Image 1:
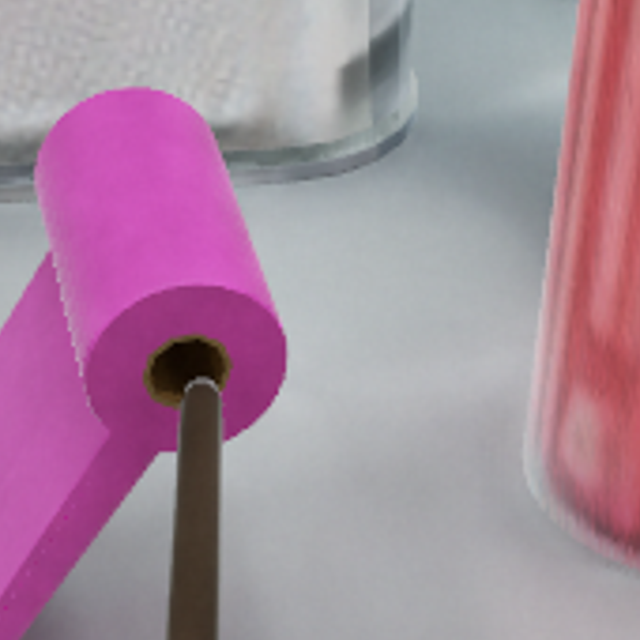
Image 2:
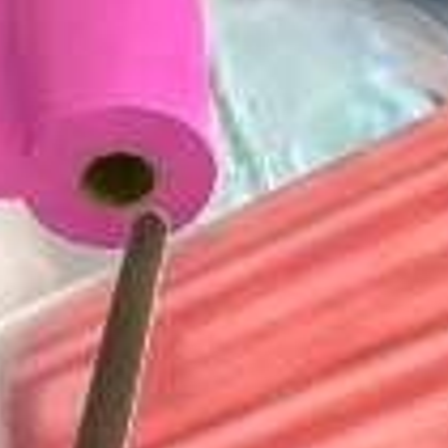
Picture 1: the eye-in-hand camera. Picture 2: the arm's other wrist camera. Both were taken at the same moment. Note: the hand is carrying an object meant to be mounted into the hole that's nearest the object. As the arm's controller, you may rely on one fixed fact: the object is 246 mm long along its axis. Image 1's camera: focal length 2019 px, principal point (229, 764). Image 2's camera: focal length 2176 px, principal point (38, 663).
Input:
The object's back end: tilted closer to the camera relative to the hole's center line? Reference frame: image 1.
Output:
No

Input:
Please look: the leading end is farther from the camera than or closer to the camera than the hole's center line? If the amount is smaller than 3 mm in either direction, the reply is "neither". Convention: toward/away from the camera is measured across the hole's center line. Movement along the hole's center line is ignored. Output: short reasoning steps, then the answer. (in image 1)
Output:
Image 1: leading end at (202, 390), hole at (187, 371)
Image 2: leading end at (152, 220), hole at (118, 180)
Let g be the gap along the axis, d the offset away from image 1's camera, and s the offset to the right in image 1
s ≈ 0.9 mm
In image 1 it looks 2.1 mm out along the axis: 0.62 g + 0.79 d = 2.1
In image 2 it looks 3.3 mm across the axis (right is positive): -0.73 d + 0.68 s = 3.3
Solving: g = 8.1 mm, d = -3.7 mm
Final answer: Closer
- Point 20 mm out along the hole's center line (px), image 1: (224, 497)
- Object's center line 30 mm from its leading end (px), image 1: (193, 620)
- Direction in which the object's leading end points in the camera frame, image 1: [0.02, -0.80, 0.60]
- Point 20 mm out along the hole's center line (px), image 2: (126, 317)
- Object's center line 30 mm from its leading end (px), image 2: (108, 411)
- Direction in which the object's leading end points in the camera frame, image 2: [0.17, -0.75, 0.64]
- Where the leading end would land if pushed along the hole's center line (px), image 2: (148, 165)
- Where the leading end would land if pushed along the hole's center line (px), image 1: (187, 341)

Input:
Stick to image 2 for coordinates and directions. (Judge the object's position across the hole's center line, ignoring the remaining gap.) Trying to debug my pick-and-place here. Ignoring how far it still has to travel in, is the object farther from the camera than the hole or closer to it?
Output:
Closer

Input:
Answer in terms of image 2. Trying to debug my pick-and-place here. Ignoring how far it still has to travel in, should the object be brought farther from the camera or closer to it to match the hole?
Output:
Farther
